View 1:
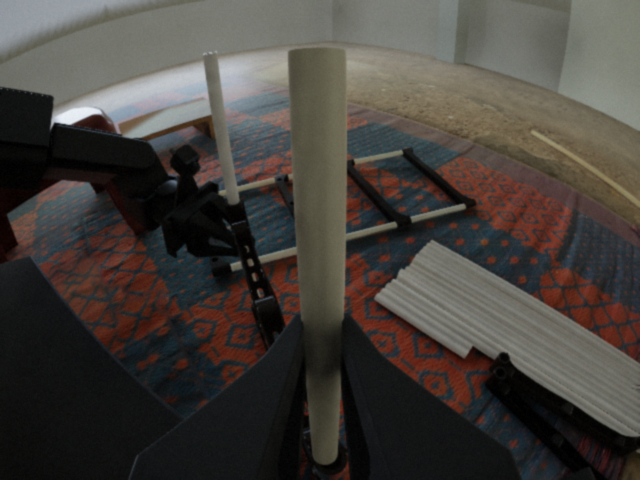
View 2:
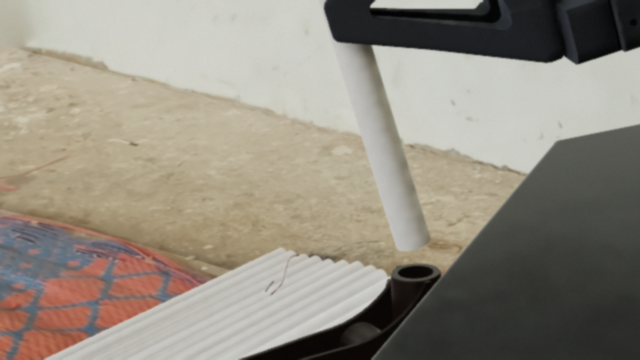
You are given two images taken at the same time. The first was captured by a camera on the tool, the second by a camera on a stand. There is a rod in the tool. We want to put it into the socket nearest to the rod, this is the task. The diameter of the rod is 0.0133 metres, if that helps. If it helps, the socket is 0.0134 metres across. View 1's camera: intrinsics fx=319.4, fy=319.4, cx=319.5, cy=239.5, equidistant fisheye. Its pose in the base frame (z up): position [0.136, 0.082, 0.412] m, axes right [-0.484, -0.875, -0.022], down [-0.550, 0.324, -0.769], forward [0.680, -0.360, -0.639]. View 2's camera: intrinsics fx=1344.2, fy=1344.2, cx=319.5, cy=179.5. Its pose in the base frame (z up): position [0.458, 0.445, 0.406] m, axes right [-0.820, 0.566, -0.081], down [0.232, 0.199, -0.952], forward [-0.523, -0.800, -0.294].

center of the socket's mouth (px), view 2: [415, 272]

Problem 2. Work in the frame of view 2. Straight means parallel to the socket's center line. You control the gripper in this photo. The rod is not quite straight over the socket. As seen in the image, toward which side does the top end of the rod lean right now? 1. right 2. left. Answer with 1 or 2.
2

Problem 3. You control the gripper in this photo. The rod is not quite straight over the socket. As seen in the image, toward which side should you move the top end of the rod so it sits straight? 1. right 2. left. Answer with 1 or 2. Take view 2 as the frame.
1
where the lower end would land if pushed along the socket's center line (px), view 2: [415, 275]
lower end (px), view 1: [324, 454]
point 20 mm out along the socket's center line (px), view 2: [412, 223]

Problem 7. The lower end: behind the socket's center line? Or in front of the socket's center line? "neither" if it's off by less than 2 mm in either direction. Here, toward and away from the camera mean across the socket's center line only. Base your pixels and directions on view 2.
in front

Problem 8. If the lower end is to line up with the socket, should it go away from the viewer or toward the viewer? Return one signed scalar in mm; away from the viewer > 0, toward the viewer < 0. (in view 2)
3.2
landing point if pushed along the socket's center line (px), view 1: [325, 458]
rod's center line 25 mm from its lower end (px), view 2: [395, 183]
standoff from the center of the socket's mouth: 13.0 mm
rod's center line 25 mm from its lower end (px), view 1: [324, 433]

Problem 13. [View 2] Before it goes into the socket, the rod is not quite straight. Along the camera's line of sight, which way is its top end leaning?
Toward the camera

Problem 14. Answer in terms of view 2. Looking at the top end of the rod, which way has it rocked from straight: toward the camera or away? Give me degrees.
Toward the camera, 2°
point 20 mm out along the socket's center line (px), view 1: [331, 452]
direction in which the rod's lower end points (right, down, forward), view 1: [0.02, 0.89, 0.45]
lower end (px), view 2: [413, 243]
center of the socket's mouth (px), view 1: [330, 459]
